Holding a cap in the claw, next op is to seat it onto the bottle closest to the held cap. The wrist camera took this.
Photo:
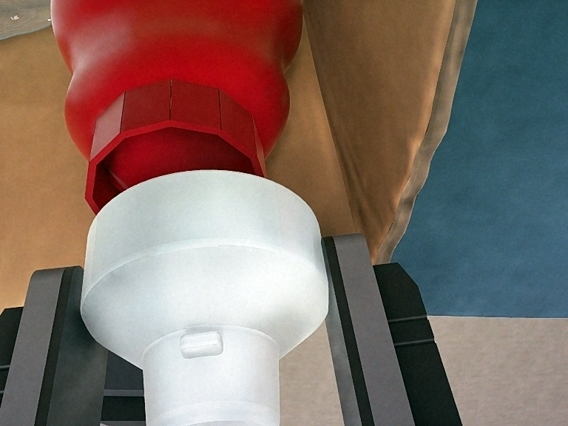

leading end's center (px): (206, 245)
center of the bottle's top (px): (178, 194)
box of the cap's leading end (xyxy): [87, 168, 319, 303]
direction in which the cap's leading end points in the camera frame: [-0.11, -0.78, 0.61]
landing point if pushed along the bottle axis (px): (205, 192)
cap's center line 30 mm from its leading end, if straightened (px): (211, 395)
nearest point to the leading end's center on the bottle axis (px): (177, 246)
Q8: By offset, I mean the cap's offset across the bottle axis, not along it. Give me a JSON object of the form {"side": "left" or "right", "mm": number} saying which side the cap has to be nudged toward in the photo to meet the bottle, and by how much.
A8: {"side": "left", "mm": 5.3}
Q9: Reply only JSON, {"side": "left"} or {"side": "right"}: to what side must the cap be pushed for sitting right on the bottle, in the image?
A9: {"side": "left"}
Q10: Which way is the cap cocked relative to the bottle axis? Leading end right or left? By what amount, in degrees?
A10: left, 0.8 deg
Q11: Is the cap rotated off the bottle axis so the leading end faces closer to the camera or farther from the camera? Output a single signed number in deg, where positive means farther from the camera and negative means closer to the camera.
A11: -6.6
